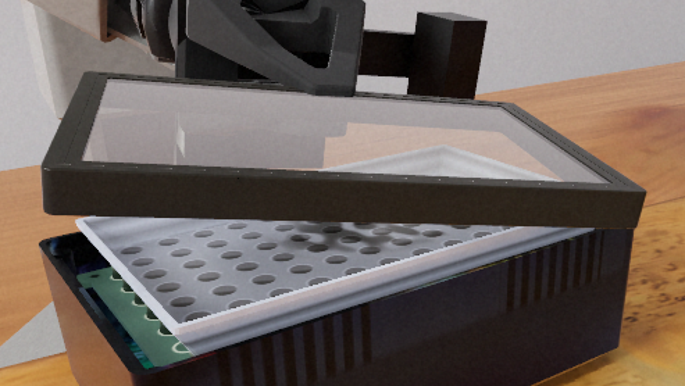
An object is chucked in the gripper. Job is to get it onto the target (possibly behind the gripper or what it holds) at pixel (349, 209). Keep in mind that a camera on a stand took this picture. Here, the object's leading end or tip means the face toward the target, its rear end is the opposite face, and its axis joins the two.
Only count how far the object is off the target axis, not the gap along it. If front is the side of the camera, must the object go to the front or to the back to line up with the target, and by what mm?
To the front, 3.0 mm.
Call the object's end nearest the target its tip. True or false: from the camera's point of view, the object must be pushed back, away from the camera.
False
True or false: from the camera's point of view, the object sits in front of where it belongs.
False
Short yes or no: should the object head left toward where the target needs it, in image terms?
No
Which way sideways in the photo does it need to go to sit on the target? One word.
right
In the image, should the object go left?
No
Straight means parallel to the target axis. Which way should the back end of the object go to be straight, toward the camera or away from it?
Away from the camera, by 2°.
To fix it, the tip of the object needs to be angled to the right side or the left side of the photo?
It needs to be angled to the right side.
